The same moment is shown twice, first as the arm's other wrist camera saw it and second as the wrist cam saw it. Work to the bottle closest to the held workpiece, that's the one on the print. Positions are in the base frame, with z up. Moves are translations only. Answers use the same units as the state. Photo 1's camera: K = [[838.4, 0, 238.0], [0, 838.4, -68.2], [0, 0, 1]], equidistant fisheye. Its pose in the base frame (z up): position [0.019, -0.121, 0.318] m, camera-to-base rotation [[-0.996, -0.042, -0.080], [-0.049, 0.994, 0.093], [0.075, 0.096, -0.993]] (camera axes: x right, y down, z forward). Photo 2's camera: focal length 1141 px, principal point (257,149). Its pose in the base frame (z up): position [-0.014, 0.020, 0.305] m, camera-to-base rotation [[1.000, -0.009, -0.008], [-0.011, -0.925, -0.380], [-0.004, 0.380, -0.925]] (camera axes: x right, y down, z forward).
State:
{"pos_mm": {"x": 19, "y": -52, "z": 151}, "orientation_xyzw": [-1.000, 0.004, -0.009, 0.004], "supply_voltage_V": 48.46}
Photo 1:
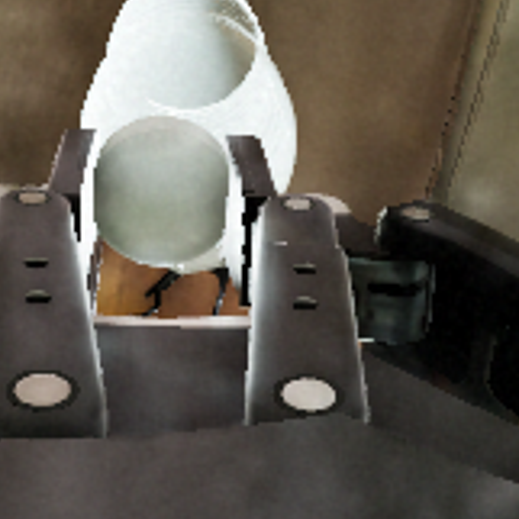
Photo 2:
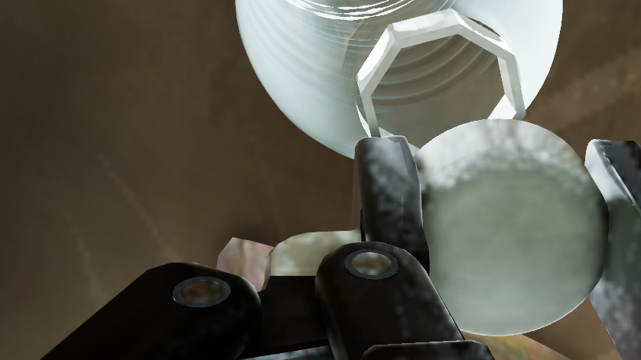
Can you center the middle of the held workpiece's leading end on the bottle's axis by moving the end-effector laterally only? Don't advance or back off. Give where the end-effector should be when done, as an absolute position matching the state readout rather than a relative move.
{"x": 12, "y": -38, "z": 151}
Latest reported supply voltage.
48.46 V
